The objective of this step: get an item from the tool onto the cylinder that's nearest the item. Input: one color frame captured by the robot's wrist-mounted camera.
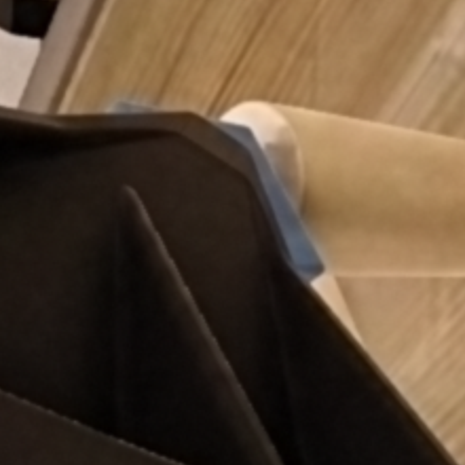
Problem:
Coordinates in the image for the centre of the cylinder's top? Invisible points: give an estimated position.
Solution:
(241, 187)

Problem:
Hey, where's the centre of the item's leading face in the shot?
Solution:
(222, 246)

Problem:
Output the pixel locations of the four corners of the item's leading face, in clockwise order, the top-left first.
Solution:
(133, 226), (249, 123), (329, 271), (195, 365)

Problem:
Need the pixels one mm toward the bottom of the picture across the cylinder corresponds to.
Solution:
5.9

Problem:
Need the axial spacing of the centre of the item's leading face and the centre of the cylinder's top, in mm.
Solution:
7.6 mm

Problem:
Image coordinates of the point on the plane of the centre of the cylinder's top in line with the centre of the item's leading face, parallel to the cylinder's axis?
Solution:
(258, 247)

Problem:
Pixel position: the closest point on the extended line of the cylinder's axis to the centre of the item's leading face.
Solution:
(205, 184)

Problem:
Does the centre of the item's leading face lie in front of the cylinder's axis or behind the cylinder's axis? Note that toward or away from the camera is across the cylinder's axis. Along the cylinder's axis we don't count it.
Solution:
In front

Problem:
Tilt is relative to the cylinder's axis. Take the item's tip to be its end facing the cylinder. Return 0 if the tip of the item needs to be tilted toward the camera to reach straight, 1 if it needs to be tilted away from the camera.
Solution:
0

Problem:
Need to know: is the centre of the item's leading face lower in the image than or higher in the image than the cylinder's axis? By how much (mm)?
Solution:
Lower, 10.0 mm

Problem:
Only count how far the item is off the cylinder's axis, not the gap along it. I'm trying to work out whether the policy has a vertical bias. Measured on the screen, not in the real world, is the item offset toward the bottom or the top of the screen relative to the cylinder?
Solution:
Bottom

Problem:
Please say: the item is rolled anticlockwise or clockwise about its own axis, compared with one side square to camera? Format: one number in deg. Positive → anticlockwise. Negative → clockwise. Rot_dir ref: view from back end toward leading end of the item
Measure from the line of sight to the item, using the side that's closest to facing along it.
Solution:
34

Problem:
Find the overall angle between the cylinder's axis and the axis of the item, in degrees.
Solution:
15°

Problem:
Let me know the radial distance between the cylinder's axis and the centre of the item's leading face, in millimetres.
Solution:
11.4 mm
